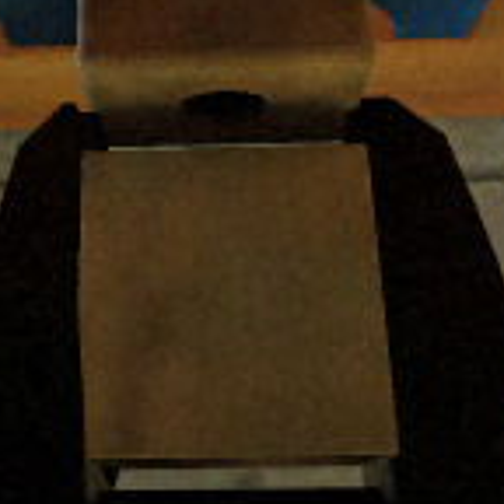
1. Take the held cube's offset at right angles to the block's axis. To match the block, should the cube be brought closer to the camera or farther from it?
Closer

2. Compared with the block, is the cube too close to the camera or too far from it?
Too far

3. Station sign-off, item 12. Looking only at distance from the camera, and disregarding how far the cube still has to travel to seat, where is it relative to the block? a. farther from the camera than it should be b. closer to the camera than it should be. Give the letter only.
a
